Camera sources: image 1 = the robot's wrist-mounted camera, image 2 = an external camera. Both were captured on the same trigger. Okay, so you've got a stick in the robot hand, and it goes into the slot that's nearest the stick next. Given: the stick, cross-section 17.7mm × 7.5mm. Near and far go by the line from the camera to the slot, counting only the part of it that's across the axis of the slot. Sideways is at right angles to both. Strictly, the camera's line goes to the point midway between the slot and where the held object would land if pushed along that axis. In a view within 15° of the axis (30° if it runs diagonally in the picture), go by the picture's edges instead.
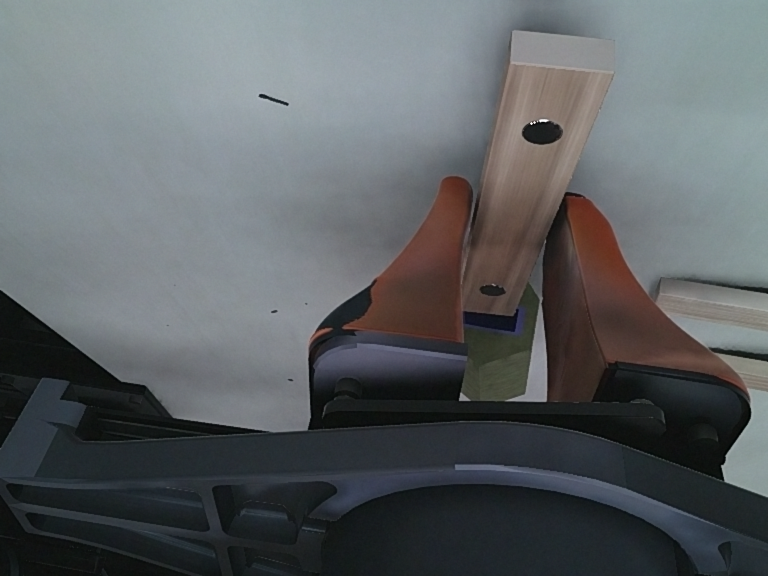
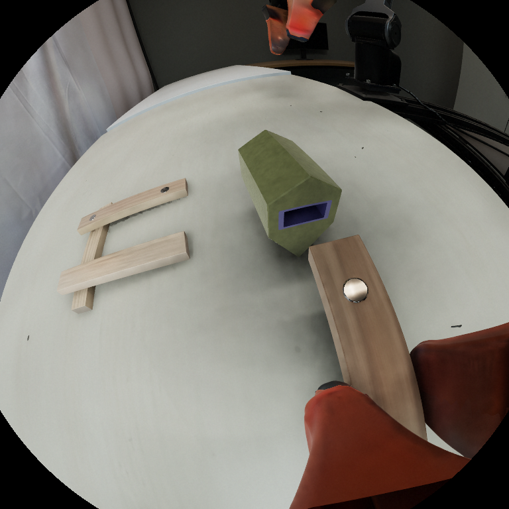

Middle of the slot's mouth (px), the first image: (488, 316)
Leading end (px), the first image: (485, 302)
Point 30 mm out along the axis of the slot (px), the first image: (488, 276)
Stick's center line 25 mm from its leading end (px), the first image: (496, 267)
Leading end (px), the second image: (333, 246)
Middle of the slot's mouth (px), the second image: (305, 214)
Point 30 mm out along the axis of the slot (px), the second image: (342, 277)
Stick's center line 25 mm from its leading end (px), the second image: (361, 318)
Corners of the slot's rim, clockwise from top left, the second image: (284, 211), (327, 202), (323, 217), (283, 227)
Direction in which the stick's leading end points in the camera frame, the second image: [-0.15, -0.80, 0.58]
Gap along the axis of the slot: 20 mm
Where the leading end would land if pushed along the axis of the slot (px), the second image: (307, 206)
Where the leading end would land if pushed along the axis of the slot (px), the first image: (485, 327)
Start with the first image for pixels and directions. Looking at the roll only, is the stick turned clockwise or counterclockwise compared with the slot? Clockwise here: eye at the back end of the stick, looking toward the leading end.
Counterclockwise
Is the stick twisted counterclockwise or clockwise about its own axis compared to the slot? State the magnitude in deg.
6° counterclockwise
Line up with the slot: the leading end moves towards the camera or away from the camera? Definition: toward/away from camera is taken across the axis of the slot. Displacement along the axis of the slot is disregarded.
Away
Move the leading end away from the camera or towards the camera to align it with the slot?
Away
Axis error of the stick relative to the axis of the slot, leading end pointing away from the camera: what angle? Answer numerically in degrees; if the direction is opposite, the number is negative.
1
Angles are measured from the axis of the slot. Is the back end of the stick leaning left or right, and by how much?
Right, 7°
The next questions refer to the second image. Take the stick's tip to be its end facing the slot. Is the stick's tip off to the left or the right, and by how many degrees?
The right, 6°
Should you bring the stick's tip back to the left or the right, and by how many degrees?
The left, 6°
